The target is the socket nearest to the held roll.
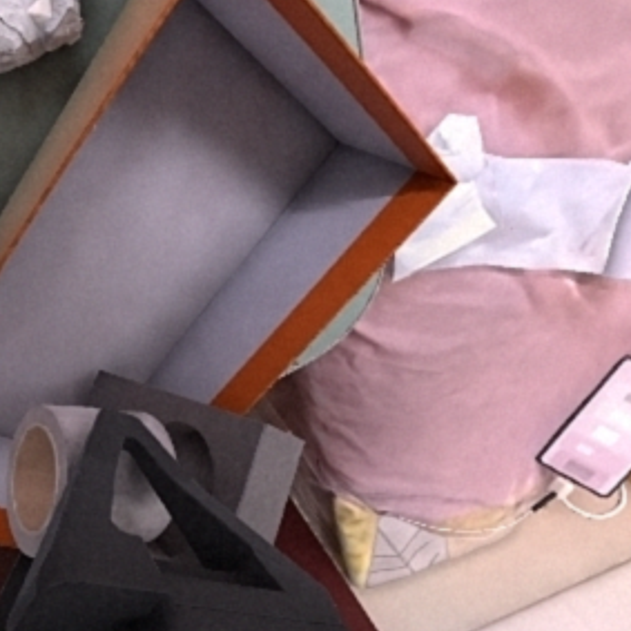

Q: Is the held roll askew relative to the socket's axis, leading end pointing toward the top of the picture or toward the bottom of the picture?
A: Up

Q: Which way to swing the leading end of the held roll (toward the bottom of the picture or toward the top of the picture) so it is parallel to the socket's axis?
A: Down

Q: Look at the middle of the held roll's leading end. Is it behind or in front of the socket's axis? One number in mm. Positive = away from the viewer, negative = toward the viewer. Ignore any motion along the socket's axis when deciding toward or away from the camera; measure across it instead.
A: -3.1

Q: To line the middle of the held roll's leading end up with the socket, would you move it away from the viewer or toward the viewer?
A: Away

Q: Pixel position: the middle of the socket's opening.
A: [165, 485]

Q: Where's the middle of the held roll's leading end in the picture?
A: [138, 474]

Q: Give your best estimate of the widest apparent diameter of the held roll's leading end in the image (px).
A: 130 px

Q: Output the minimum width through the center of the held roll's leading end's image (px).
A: 74 px

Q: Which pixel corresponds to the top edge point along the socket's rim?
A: [180, 421]

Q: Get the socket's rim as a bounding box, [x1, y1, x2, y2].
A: [125, 421, 214, 558]

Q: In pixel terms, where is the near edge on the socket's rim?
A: [212, 500]

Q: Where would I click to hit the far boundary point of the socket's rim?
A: [128, 474]

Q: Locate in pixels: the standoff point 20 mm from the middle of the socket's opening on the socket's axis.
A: [126, 473]

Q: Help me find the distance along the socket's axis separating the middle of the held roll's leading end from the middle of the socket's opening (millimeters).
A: 16.8 mm

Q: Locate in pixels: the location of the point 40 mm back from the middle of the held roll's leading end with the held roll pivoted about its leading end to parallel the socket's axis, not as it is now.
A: [46, 445]

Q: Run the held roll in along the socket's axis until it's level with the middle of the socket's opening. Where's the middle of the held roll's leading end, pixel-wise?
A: [171, 484]
